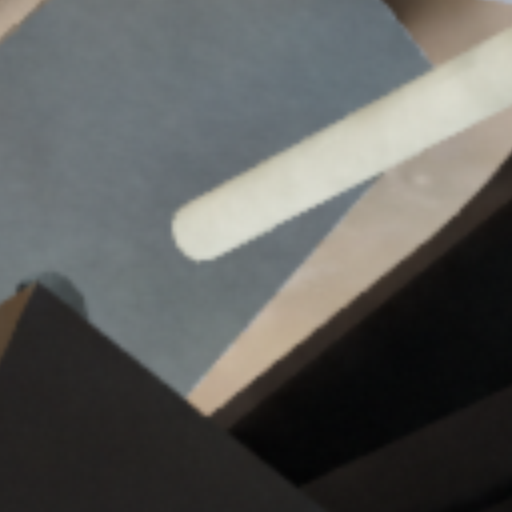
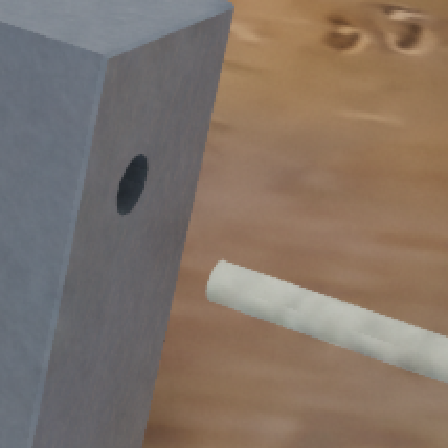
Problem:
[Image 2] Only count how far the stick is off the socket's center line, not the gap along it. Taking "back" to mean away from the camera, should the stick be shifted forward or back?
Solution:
forward

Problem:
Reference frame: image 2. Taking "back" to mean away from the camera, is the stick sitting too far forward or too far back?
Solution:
too far back

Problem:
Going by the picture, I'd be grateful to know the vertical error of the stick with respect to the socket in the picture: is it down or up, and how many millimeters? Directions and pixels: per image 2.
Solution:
Down, 7 mm
